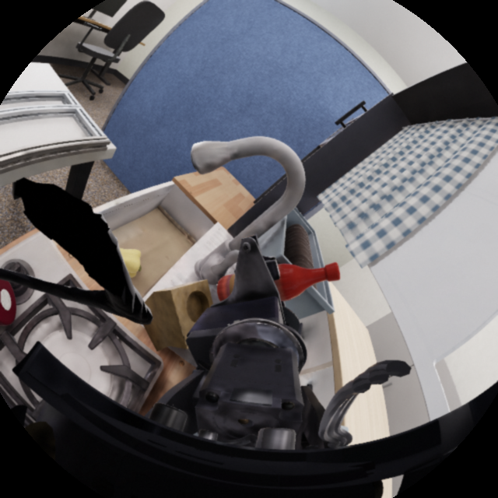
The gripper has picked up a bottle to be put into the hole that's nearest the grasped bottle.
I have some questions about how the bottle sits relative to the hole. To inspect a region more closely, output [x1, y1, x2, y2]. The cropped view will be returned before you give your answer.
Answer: [190, 220, 380, 410]
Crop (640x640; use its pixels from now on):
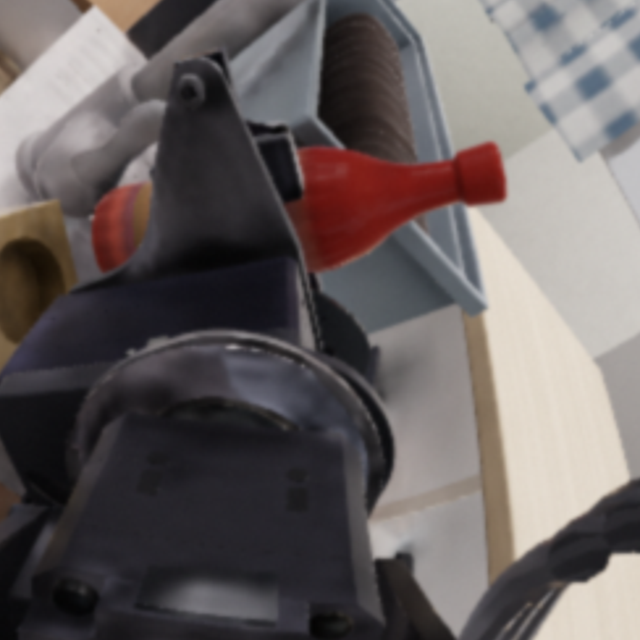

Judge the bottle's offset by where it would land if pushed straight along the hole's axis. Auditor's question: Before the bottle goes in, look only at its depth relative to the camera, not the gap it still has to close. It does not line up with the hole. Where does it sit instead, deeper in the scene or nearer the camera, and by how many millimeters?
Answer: Deeper in the scene, 15.8 mm

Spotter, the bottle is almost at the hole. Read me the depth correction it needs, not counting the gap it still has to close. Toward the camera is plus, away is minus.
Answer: +15.8 mm

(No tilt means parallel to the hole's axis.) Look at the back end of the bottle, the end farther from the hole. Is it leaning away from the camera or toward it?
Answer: Away

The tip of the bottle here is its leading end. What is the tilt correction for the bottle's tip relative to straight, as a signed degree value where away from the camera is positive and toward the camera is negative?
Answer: +5°

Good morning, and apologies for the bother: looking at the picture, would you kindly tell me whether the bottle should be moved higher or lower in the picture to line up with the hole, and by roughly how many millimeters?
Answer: Lower, by 13.1 mm

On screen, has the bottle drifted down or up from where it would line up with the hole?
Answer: Up

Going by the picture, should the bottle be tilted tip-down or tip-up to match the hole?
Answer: tip-up
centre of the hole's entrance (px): x=29, y=292
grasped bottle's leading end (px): x=113, y=243
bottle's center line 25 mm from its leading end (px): x=187, y=231
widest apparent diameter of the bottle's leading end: 93 px
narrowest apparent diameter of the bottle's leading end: 48 px
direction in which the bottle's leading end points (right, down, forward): [-0.90, 0.22, 0.36]
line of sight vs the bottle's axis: 59°
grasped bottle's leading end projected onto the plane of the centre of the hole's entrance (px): x=58, y=249
